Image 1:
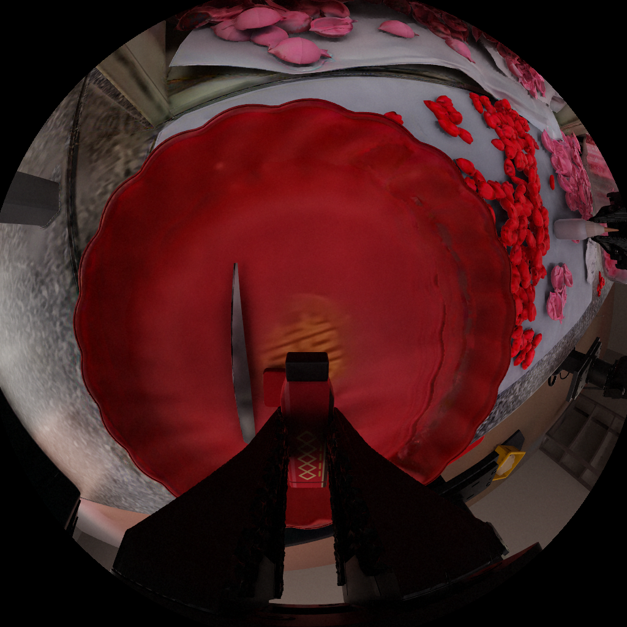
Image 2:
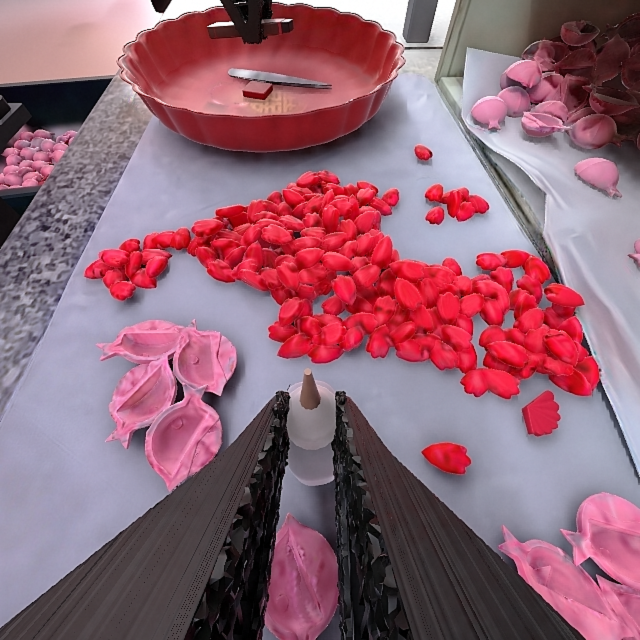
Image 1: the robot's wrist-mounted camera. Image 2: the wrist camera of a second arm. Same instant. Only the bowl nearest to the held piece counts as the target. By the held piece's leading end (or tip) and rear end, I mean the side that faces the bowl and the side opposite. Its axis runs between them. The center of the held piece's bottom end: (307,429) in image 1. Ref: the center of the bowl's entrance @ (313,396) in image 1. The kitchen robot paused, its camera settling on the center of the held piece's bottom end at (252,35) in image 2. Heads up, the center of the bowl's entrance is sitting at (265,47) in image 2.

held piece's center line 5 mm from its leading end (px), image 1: (307,438)
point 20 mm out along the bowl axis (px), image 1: (320,426)
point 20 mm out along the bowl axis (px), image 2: (261,17)
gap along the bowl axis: 6.5 mm
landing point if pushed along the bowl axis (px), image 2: (253,44)
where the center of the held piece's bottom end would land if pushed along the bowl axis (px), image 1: (306,420)
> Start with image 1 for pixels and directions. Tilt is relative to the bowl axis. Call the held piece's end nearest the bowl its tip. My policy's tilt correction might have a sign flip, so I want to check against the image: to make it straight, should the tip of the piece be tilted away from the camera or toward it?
The tip should be tilted away from the camera.
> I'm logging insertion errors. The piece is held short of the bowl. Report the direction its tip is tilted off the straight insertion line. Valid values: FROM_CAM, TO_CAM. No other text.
TO_CAM
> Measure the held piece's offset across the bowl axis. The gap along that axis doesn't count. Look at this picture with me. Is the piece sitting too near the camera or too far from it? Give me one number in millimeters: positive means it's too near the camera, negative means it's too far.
-12.1 mm
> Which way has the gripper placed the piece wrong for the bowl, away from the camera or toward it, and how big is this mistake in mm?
Away from the camera, 12.1 mm.
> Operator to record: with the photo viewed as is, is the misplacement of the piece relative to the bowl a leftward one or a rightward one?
Leftward
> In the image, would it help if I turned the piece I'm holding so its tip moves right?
No
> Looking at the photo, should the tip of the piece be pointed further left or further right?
It should be pointed further left.
